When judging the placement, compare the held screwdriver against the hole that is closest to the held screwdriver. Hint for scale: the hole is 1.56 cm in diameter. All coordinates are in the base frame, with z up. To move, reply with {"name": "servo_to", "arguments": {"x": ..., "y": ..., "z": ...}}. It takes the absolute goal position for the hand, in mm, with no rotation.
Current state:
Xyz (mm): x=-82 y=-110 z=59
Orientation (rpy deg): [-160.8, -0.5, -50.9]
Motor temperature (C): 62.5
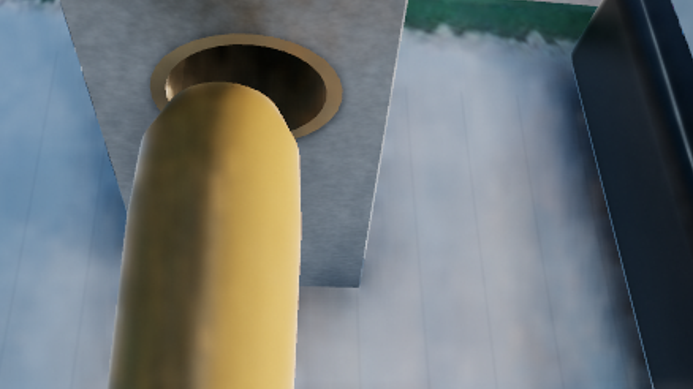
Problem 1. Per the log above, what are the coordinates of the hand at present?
x=-82 y=-110 z=59
